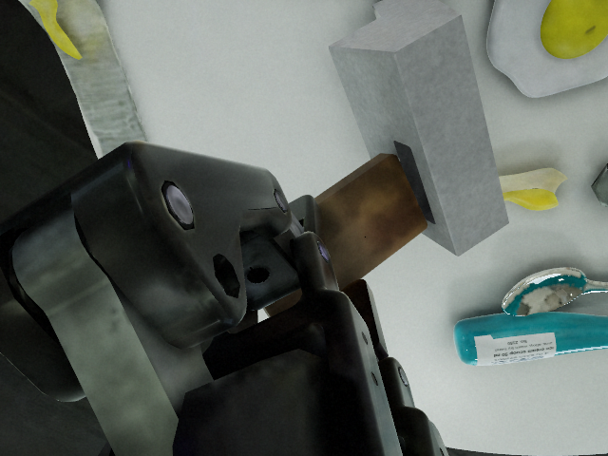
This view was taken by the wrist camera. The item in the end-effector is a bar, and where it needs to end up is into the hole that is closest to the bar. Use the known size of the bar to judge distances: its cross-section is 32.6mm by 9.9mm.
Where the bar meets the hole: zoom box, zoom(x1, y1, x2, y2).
zoom(310, 100, 500, 290)
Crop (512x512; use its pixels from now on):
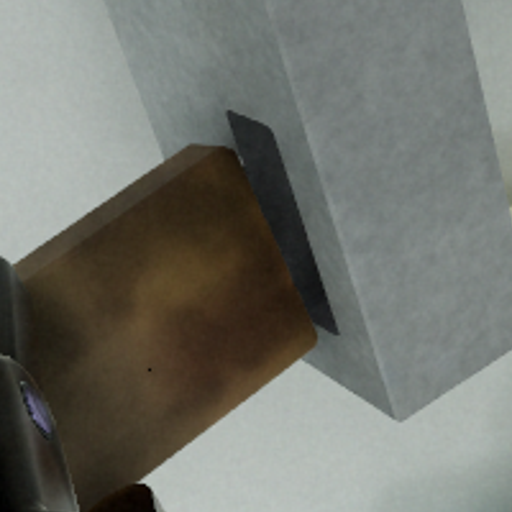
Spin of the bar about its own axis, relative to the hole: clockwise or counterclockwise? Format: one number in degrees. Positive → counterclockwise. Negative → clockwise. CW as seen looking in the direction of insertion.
9
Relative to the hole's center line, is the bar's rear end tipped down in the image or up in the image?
down
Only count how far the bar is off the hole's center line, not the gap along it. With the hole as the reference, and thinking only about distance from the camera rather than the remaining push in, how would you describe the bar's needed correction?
Closer to the camera
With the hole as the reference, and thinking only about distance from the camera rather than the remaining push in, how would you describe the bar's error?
Further from the camera than the target
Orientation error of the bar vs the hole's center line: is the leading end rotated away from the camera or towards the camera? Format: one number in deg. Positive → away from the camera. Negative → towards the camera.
6
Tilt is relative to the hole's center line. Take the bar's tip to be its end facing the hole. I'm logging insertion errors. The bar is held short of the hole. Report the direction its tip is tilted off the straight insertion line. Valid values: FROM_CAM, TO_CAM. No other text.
FROM_CAM
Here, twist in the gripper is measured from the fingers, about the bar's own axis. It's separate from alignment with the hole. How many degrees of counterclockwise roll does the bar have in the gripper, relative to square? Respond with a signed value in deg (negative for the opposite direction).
-1
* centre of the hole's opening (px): (283, 226)
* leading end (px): (260, 241)
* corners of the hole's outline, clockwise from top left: (224, 108), (271, 126), (341, 339), (294, 311)
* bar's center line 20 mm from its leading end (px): (149, 322)
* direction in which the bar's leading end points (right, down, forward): [0.79, -0.56, 0.24]
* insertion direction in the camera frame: [0.84, -0.52, 0.14]
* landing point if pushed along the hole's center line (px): (273, 233)
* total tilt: 7°
